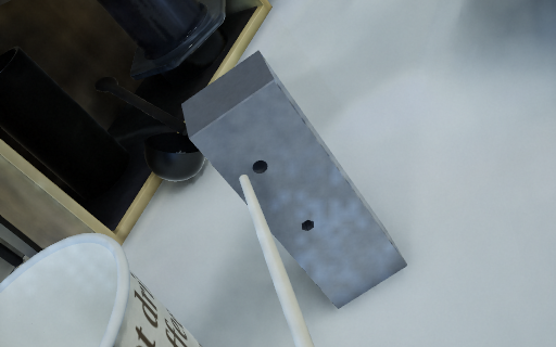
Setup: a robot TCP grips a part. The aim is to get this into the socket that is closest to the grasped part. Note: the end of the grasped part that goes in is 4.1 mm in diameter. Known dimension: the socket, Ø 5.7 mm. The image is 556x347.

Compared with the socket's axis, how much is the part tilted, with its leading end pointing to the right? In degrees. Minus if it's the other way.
-1
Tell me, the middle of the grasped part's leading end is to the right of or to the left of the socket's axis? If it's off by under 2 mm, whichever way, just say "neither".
Left
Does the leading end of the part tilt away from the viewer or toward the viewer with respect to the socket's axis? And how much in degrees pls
Toward, 15°
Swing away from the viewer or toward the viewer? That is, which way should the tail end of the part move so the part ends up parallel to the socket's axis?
Toward
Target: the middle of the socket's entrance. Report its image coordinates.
(260, 166)
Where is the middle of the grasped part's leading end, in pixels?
(243, 177)
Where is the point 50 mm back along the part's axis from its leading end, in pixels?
(283, 288)
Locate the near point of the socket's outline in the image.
(257, 160)
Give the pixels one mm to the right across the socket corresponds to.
2.7
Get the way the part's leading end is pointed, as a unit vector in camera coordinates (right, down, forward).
[-0.29, -0.70, 0.66]
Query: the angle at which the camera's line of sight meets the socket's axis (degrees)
33°
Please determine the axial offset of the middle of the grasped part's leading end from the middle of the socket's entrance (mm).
3 mm
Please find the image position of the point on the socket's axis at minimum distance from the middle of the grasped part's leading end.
(261, 170)
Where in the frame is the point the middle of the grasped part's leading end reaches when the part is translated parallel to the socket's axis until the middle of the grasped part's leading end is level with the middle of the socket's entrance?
(241, 173)
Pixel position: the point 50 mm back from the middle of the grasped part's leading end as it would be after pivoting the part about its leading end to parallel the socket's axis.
(272, 263)
